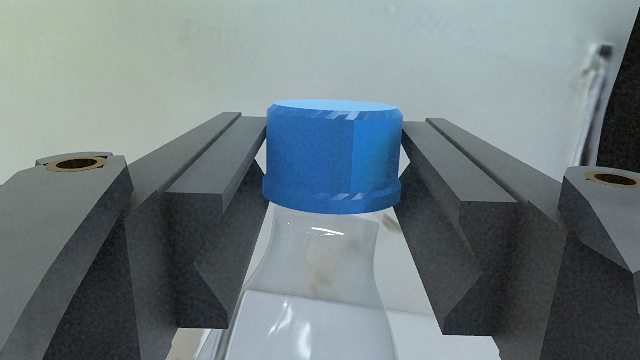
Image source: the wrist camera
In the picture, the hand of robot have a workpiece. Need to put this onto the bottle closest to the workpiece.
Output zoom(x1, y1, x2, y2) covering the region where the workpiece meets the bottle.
zoom(230, 70, 440, 280)
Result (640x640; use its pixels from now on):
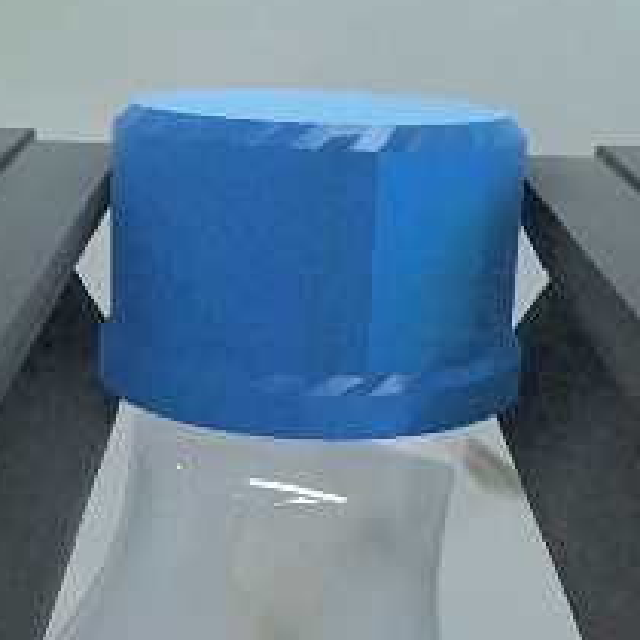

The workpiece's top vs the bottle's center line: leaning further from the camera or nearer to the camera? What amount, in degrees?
1 deg nearer

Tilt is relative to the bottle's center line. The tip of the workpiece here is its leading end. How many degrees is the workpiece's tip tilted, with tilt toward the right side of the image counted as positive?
6°

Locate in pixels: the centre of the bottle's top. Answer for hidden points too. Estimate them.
(295, 439)

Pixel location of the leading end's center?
(308, 372)

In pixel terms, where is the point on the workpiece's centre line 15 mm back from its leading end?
(316, 182)

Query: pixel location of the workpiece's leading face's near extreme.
(297, 440)

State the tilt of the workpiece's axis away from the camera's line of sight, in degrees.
74

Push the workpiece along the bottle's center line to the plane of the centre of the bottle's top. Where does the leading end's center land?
(297, 438)

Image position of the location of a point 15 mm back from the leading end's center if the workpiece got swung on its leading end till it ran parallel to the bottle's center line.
(338, 184)
